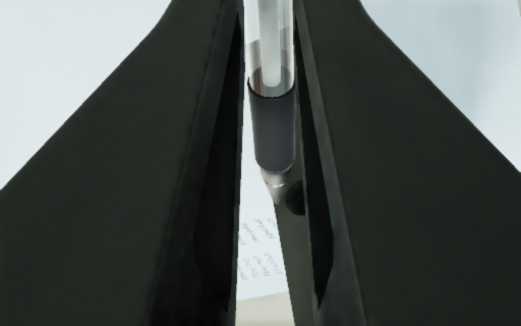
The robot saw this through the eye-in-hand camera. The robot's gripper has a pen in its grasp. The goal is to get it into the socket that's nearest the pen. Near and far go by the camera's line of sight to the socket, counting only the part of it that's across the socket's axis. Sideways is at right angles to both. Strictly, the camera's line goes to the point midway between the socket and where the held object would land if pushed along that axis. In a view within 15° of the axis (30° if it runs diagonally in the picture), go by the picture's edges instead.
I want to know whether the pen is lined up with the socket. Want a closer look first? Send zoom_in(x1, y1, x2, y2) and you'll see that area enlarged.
zoom_in(160, 50, 370, 260)
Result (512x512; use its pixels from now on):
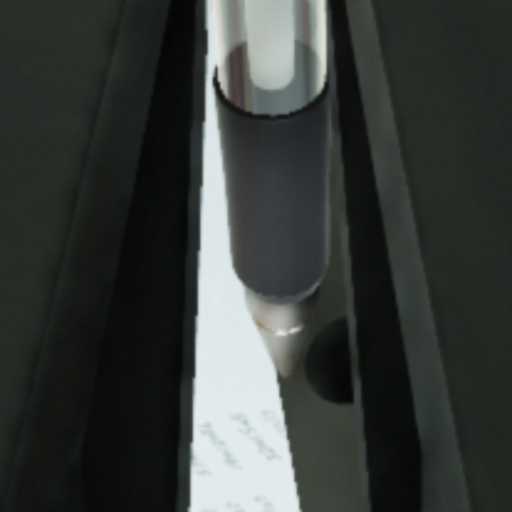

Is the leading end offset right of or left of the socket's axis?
Left

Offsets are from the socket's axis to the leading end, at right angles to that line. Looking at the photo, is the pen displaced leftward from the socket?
Yes

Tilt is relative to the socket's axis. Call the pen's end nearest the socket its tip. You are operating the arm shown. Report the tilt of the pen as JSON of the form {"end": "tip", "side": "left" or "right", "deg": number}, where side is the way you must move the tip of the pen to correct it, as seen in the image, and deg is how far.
{"end": "tip", "side": "right", "deg": 20}

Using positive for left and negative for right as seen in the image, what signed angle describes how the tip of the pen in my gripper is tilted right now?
20°
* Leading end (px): (285, 374)
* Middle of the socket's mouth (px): (349, 359)
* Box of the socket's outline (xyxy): [304, 315, 395, 404]
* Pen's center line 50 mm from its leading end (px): (272, 98)
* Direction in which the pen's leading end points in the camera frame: [0.05, 0.56, 0.82]
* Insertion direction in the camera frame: [0.41, 0.45, 0.80]
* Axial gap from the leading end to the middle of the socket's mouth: 1 mm
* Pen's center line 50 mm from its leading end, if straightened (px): (79, 162)
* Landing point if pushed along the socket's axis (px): (289, 378)
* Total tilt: 22 degrees
